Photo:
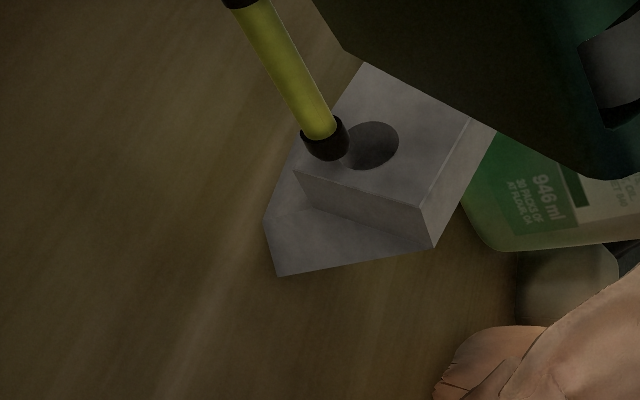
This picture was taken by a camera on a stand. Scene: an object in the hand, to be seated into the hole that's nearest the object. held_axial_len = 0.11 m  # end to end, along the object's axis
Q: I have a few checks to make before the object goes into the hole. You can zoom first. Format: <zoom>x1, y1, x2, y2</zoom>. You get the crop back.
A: <zoom>210, 10, 440, 240</zoom>
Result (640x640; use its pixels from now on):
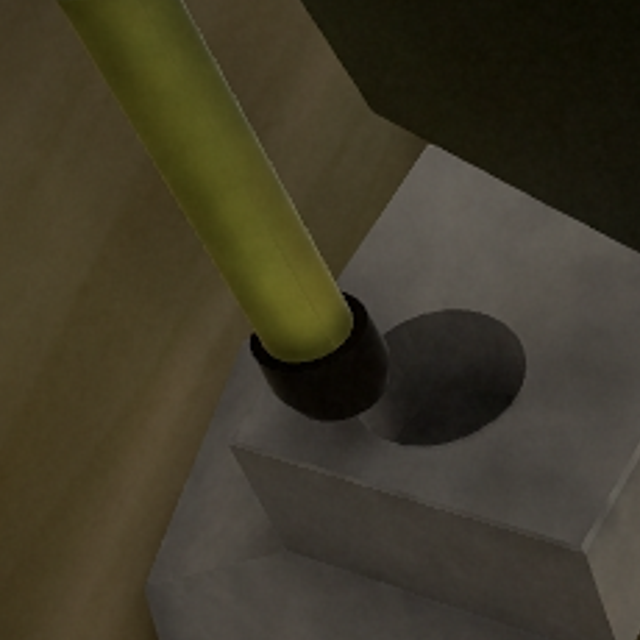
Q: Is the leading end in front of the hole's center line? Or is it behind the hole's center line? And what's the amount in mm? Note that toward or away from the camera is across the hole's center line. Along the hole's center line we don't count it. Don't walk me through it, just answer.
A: In front, 2 mm
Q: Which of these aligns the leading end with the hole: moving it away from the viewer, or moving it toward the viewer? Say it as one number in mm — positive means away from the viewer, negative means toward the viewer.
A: +2
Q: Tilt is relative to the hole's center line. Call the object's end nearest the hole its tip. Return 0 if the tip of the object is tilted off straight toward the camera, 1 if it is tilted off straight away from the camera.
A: 0
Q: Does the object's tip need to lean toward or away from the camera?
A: It needs to lean away from the camera.
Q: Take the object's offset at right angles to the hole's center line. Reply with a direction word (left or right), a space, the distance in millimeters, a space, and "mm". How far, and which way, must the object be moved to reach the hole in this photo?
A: right 10 mm
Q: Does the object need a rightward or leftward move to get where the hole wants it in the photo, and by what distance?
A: Rightward, 10 mm
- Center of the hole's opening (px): (438, 376)
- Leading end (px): (339, 388)
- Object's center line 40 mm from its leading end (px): (198, 60)
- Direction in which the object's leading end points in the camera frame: [0.32, 0.66, 0.69]
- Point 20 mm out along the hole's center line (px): (385, 243)
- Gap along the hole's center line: 6 mm
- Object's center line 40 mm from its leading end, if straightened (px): (202, 93)
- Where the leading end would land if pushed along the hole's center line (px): (356, 423)
